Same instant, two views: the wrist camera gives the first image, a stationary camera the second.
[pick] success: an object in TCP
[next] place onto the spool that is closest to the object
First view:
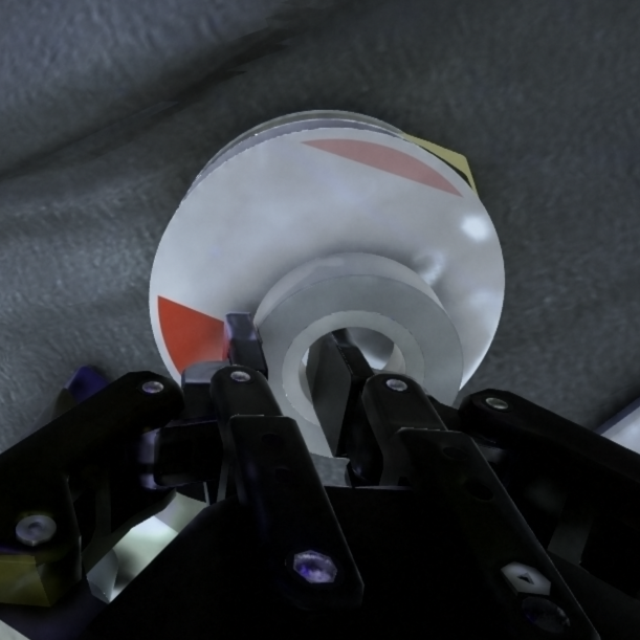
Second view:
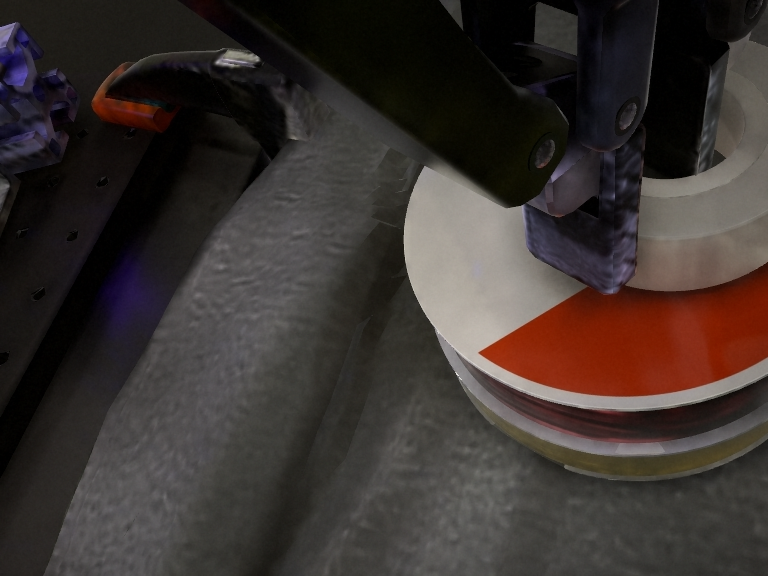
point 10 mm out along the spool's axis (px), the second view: (611, 175)
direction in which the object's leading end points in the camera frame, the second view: [0.31, 0.52, 0.80]

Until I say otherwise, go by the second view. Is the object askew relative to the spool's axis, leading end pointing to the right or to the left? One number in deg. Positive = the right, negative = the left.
1
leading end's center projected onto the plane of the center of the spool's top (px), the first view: (344, 338)
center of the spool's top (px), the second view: (612, 204)
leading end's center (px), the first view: (345, 343)
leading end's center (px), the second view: (669, 186)
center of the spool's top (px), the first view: (318, 309)
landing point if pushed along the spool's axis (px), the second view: (668, 194)
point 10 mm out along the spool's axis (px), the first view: (320, 324)

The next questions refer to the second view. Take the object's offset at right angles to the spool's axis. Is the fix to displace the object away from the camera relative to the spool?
No

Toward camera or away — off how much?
2.3 mm away from the camera.

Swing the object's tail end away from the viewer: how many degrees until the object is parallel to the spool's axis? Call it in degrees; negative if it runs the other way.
1

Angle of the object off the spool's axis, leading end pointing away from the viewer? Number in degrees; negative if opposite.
1

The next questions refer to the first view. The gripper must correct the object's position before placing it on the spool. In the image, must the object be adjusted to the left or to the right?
To the left

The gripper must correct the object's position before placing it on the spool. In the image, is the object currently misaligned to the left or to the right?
To the right
